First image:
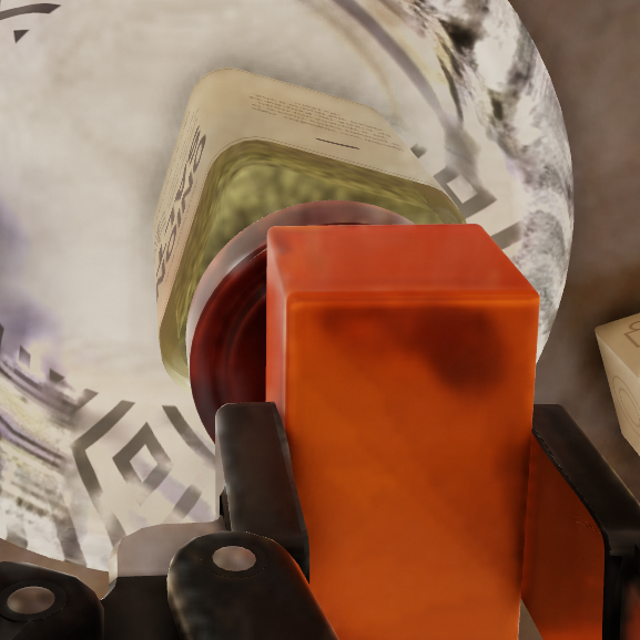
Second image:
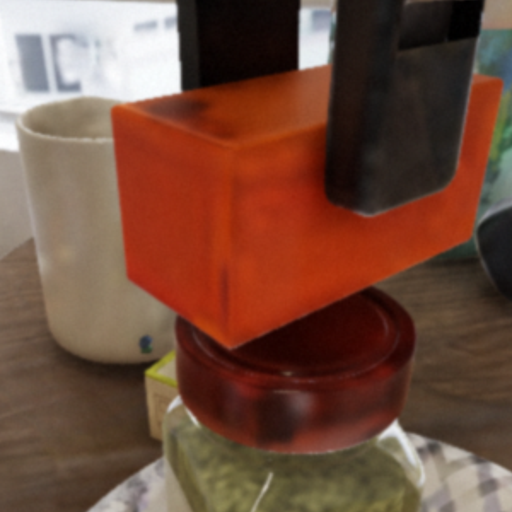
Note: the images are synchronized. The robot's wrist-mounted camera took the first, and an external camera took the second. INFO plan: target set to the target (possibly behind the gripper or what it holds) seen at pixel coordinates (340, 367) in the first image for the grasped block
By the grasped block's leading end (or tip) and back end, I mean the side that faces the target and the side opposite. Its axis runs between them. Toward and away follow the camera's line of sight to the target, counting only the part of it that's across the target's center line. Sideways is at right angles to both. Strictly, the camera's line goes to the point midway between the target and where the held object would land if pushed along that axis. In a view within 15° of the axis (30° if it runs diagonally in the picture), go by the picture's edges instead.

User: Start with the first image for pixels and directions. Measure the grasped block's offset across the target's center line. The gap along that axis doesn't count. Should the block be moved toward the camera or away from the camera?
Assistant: toward the camera

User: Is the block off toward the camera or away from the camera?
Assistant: away from the camera

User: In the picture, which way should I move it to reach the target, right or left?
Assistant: left

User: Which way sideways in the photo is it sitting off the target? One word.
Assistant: right

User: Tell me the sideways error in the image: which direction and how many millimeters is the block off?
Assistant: Right, 0.6 mm
